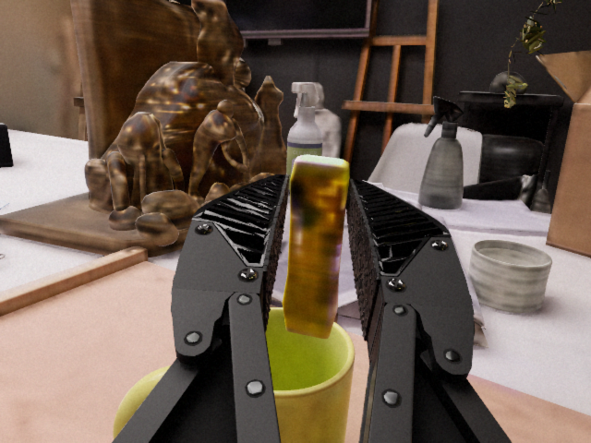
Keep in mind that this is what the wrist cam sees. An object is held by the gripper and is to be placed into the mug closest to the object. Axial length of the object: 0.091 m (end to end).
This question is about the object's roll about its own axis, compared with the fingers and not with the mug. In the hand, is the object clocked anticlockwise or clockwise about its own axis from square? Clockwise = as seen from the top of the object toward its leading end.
clockwise

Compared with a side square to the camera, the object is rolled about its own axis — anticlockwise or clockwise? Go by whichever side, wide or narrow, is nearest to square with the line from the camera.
clockwise

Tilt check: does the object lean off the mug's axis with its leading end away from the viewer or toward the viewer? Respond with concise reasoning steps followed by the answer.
If it were straight, the object would be seen about 58° from end-on
It's seen about 45° from end-on
Its top leans 58 - 45 = 13° toward the viewer, so its leading end points away from the viewer
Answer: away

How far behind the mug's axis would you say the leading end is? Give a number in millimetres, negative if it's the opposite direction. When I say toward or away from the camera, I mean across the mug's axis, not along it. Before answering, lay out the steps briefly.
Leading end at [308, 330], mug at [280, 343]
Gap along the axis ≈ 13.7 mm
Pushed straight in, it lands at [306, 354]
Its miss has a component of 9.8 px toward the viewer
Scale that way ≈ 1.13 px/mm
Offset = 9.8 / 1.13 = 8.7 mm
Answer: -8.7

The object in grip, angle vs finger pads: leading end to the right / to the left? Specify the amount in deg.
right, 1°
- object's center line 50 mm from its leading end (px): [313, 248]
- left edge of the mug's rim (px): [212, 340]
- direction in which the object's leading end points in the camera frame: [-0.04, 0.86, 0.51]
